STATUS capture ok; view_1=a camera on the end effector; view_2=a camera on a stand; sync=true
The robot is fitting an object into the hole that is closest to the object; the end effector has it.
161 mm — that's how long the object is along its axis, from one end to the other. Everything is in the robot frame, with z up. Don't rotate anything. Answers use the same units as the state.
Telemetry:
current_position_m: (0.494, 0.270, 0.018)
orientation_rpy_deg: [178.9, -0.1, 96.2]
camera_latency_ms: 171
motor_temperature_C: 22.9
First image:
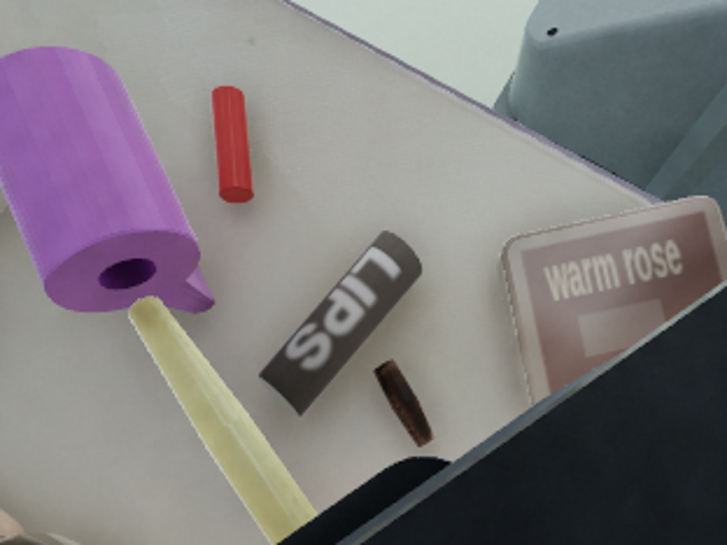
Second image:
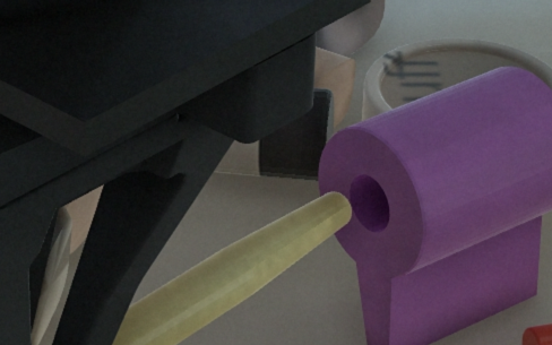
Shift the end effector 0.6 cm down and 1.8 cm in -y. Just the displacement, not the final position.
(0.000, -0.018, -0.006)
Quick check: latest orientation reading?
[178.9, -0.1, 96.2]
